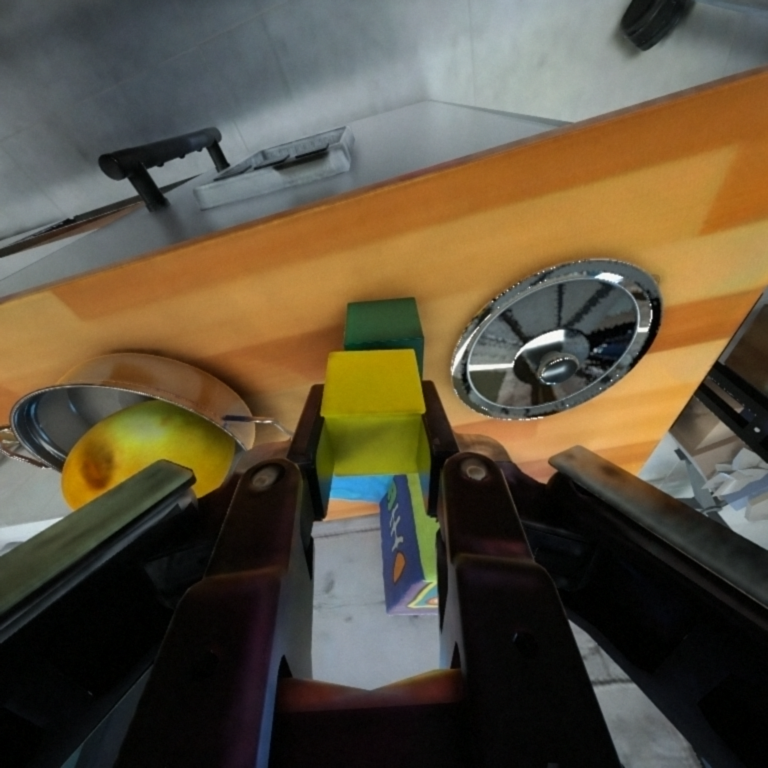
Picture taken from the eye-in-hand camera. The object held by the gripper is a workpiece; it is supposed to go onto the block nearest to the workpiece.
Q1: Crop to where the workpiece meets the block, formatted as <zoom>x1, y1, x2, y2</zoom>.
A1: <zoom>300, 320, 480, 500</zoom>
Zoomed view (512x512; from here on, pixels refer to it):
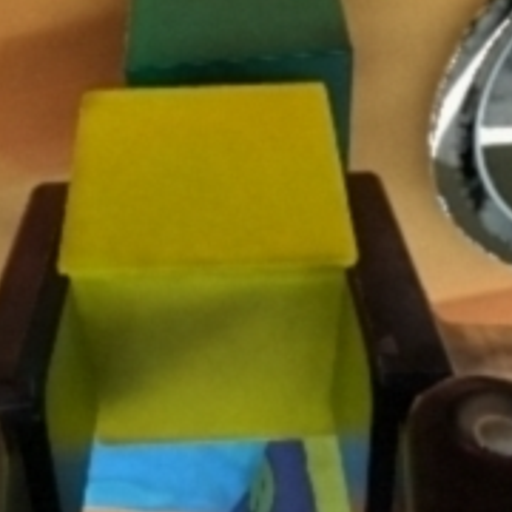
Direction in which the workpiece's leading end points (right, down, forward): [-0.04, -0.68, 0.73]
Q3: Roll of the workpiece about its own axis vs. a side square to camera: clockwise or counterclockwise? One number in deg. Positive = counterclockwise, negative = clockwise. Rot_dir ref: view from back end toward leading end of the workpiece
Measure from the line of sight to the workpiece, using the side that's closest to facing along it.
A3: 1
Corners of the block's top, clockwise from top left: (120, 65), (356, 47), (348, 214), (150, 228)
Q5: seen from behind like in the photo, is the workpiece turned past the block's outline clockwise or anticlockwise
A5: clockwise
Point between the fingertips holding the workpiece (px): (211, 235)
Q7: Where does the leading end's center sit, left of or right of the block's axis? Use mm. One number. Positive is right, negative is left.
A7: -5
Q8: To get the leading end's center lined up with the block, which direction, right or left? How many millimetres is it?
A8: Right, 5 mm
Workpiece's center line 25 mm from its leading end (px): (212, 337)
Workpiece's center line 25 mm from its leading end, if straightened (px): (213, 339)
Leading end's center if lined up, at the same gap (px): (247, 183)
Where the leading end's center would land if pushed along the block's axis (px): (207, 143)
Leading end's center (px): (209, 180)
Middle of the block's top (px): (244, 146)
